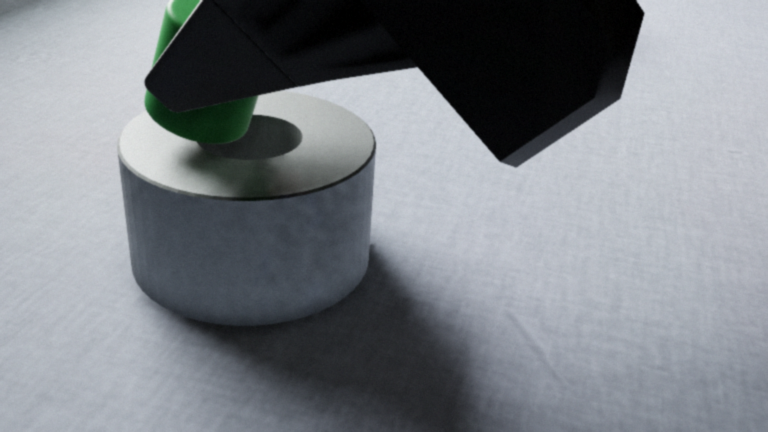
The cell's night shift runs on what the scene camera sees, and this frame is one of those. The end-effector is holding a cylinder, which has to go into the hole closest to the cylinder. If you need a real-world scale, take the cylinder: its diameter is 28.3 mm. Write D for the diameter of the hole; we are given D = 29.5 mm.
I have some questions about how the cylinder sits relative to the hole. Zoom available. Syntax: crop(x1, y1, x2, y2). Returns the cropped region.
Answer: crop(10, 0, 400, 390)
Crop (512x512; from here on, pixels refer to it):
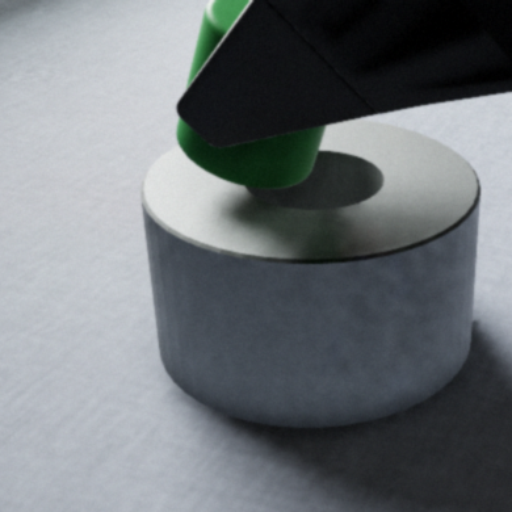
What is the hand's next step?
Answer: Swing the cylinder's rear end 16.4 degrees to the left and 7.3 degrees further from the camera, pivoting on its bottom. Shift the cylinder 14 mm to the right. Then push it straight in.
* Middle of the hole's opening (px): [314, 178]
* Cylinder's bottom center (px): [244, 151]
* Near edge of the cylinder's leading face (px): [242, 188]
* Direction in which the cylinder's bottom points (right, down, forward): [-0.36, 0.76, 0.53]
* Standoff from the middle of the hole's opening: 6 mm
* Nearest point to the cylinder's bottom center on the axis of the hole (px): [314, 150]
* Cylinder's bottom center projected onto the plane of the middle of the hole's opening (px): [246, 179]
